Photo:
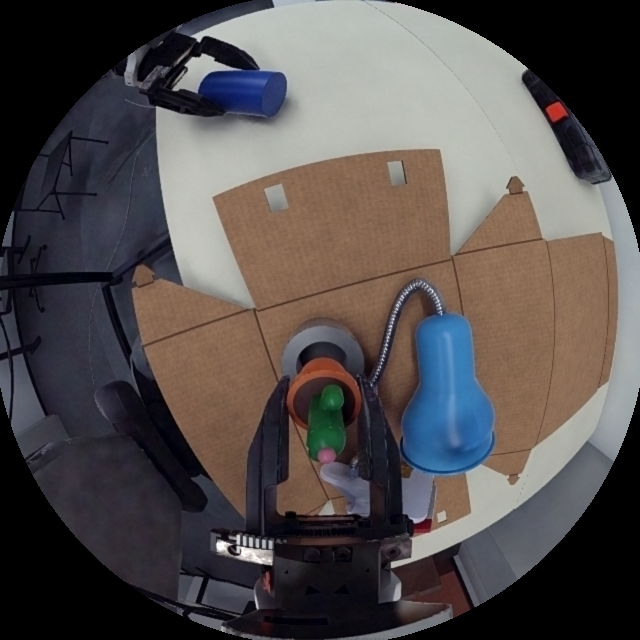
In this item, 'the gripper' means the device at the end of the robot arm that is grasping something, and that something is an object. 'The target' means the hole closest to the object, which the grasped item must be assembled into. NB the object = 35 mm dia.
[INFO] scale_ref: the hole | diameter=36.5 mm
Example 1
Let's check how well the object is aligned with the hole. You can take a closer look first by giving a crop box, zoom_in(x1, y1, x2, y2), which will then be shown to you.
zoom_in(200, 300, 420, 520)
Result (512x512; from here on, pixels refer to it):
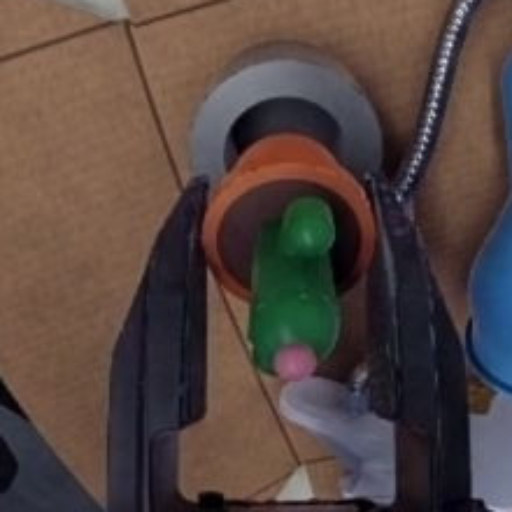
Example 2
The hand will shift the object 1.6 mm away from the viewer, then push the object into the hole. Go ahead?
Yes. It's already straight, so go ahead.
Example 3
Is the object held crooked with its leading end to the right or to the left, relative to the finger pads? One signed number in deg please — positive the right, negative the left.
1
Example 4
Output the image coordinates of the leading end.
[286, 184]
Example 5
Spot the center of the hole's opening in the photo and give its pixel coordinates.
[285, 156]
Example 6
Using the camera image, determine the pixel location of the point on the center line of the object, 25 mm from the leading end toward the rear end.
[288, 234]
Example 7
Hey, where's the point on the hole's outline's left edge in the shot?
[223, 158]
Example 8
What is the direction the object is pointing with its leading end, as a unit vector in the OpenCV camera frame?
[-0.01, -0.17, 0.99]
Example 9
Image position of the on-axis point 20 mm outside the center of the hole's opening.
[286, 184]
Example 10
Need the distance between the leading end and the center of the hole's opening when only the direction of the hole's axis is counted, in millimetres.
23.8
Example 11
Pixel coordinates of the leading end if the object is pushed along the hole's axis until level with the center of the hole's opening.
[285, 151]
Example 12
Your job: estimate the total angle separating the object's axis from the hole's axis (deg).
1
